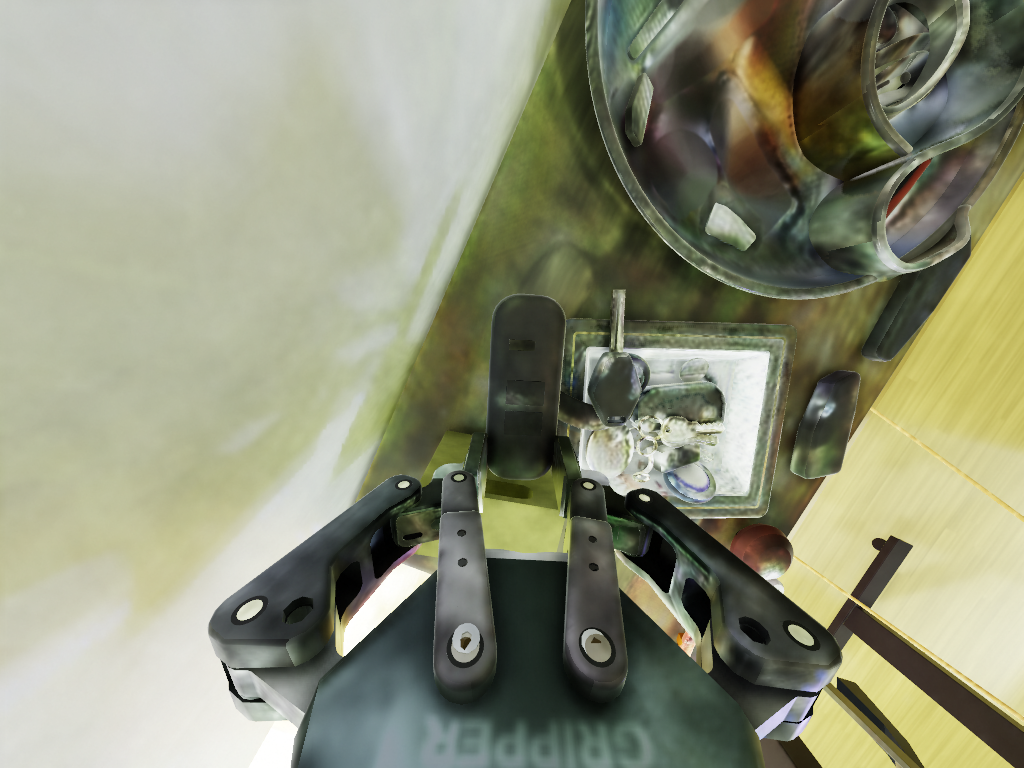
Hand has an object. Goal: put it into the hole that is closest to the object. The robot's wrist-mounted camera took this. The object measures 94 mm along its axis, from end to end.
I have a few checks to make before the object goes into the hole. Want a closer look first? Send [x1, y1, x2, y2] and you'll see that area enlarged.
[340, 240, 690, 590]
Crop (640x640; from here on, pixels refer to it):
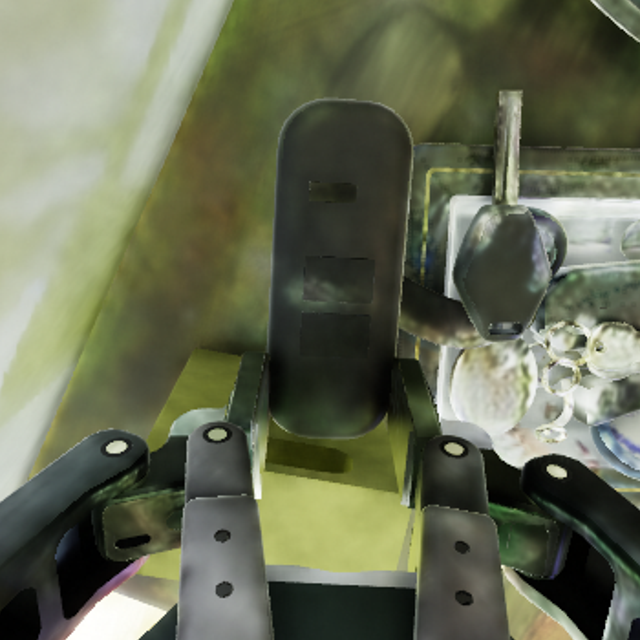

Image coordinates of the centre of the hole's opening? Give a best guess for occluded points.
[289, 453]

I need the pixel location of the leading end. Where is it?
[325, 436]

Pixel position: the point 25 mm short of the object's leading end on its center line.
[331, 352]

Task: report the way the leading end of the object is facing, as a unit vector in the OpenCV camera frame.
[-0.06, 0.99, 0.15]

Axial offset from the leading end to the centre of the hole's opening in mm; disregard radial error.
7 mm

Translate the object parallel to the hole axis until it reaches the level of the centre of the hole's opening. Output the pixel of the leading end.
[320, 459]

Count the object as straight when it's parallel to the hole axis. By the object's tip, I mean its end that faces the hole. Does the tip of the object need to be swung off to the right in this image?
No.

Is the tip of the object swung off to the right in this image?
Yes.

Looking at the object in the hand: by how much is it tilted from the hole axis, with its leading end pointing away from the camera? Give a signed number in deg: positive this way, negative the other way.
1

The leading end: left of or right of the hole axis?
right

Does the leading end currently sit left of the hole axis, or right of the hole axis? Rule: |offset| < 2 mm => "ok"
right

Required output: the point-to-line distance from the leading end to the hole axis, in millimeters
9 mm
